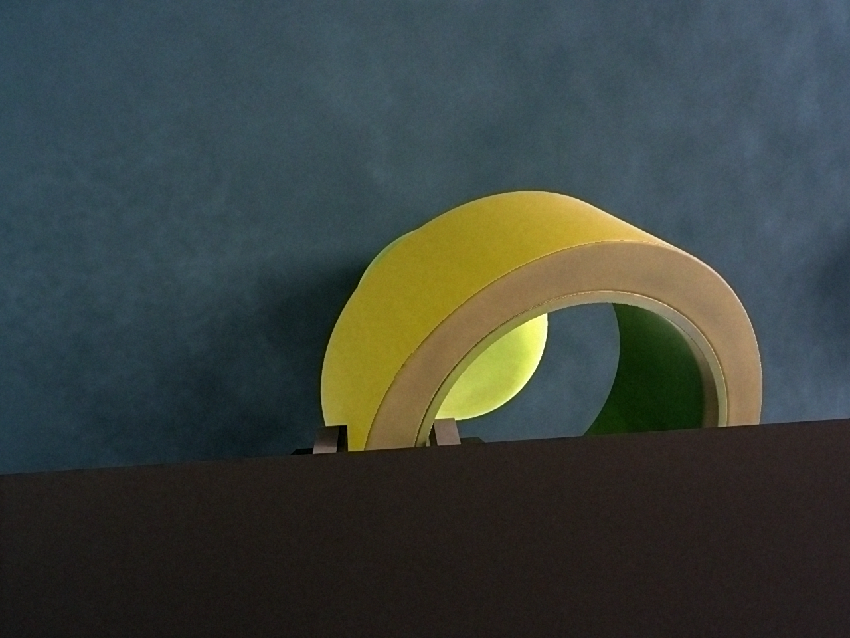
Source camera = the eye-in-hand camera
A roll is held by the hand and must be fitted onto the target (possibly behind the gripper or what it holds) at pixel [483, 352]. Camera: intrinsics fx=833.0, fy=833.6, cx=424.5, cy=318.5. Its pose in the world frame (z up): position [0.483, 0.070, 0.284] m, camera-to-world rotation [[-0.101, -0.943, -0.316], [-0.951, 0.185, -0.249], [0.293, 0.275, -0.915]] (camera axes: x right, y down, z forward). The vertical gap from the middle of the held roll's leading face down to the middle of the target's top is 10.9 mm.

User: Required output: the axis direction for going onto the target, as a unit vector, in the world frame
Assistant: [0.00, 0.00, -1.00]
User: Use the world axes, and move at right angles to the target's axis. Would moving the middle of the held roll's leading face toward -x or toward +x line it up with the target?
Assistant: +x
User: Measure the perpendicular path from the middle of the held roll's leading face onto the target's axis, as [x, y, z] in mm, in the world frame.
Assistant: [1.6, 1.2, 0.0]
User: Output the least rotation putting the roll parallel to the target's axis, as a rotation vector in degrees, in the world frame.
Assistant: [1, 4, 0]
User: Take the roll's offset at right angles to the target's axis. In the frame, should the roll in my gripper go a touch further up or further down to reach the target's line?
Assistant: up
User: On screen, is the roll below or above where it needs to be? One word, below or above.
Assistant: below
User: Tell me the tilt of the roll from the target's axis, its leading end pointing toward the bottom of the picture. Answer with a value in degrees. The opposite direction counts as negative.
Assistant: -4.5
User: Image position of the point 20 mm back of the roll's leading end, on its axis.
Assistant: x=528, y=398
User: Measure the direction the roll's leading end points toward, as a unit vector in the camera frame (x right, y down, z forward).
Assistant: [-0.28, -0.35, 0.89]
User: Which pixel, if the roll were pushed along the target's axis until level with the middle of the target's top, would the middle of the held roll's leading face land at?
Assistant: x=487, y=356
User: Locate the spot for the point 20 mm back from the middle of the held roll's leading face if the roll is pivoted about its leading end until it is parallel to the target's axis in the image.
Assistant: x=529, y=393
